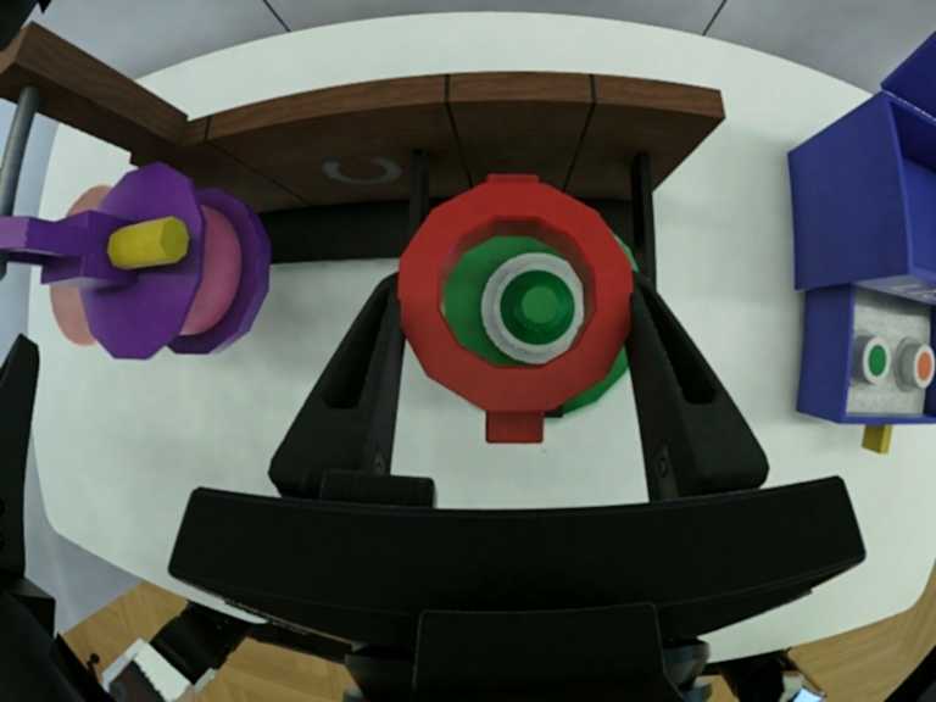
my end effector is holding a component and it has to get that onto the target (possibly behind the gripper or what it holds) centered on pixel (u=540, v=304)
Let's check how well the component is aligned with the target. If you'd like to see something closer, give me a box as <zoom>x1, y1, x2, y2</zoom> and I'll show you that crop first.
<zoom>280, 80, 750, 550</zoom>
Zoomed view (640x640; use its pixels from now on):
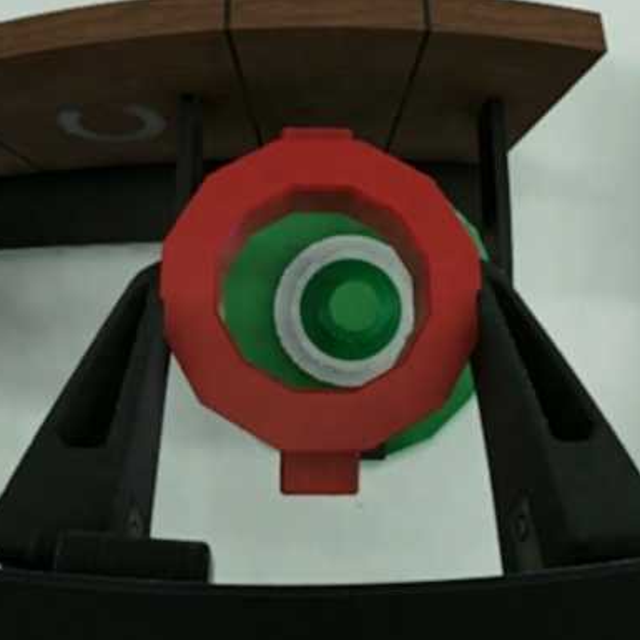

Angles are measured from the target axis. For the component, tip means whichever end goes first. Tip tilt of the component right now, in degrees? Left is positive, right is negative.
+3°

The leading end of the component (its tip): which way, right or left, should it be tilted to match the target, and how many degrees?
Right, 3°

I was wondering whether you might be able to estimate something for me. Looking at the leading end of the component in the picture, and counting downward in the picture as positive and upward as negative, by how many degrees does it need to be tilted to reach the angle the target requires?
-10°

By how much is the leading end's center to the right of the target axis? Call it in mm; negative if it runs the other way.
-10

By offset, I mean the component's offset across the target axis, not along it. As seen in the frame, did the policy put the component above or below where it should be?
Below
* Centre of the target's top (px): x=354, y=305
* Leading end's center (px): x=319, y=301
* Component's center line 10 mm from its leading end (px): x=322, y=289
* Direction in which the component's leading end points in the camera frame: [0.04, 0.13, 0.99]
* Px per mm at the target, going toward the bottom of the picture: 3.6

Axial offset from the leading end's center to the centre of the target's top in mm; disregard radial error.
Can't tell exactly when looking along the axis: about 28 to 46 mm. A look from the side would settle it.
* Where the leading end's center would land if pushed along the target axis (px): x=318, y=312
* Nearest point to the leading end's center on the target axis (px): x=368, y=292
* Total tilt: 11°
